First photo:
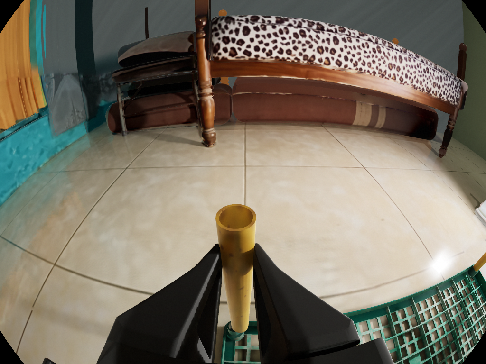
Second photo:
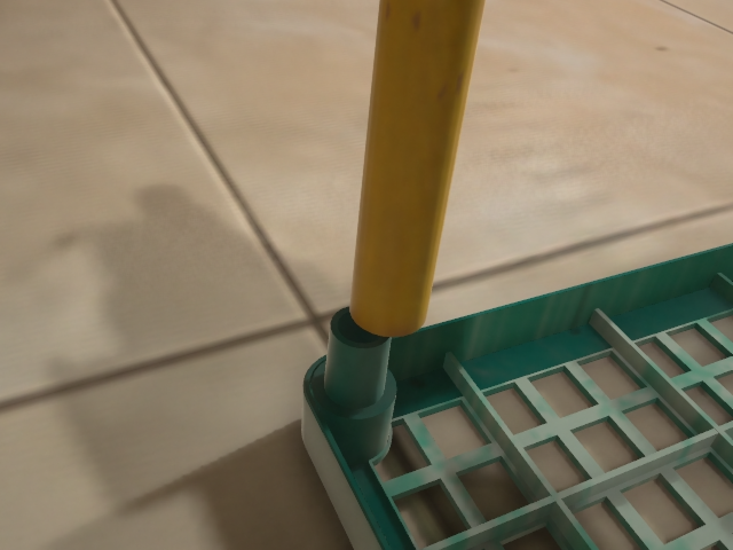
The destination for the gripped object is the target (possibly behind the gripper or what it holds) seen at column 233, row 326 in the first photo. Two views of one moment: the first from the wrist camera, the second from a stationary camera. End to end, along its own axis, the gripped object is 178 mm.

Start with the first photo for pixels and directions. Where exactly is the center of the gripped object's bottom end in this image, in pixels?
[239, 325]

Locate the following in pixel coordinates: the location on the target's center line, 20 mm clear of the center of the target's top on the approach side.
[232, 321]

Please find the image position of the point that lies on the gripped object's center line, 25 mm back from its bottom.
[239, 319]

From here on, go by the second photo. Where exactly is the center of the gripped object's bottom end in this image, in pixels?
[388, 310]

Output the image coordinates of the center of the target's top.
[361, 326]

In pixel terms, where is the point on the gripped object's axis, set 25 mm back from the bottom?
[399, 228]

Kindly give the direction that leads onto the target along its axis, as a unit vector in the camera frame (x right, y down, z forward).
[-0.09, 0.77, 0.63]

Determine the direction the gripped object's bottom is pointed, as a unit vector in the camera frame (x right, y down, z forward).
[-0.09, 0.79, 0.61]

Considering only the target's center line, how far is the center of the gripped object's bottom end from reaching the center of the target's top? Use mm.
2.5 mm

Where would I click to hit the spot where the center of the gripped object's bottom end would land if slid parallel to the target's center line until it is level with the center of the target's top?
[386, 317]

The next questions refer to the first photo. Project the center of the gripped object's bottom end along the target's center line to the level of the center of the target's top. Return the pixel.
[239, 325]

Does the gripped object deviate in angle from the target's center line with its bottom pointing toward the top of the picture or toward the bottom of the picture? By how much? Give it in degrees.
Down, 1.8 deg

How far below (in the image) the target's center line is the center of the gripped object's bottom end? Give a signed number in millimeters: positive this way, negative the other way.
-0.2
